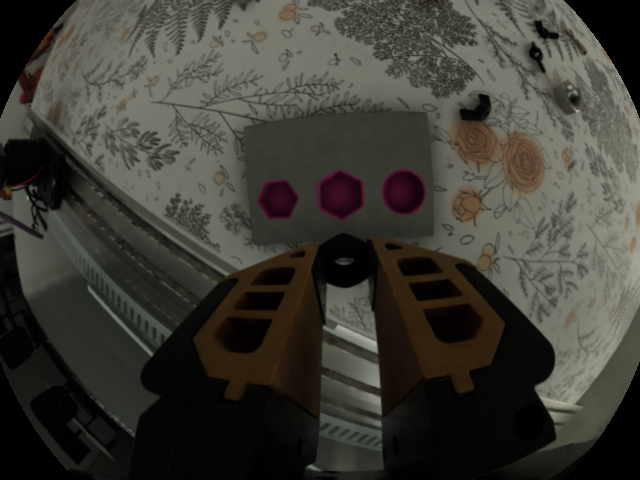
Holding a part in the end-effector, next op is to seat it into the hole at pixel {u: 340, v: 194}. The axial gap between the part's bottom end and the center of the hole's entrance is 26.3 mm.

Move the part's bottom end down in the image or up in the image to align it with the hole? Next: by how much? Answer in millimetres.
up, 22 mm
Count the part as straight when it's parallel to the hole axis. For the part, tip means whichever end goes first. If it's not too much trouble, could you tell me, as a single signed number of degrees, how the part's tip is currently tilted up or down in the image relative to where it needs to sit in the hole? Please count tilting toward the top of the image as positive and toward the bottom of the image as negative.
+21°
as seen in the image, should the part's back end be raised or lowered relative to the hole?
it should be raised.
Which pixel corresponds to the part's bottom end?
x=344, y=253
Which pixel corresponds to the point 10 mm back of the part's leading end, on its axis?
x=344, y=270
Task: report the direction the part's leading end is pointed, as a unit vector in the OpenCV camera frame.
[0.05, -0.56, 0.83]
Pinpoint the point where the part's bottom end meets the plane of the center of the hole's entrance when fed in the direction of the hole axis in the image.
x=344, y=239
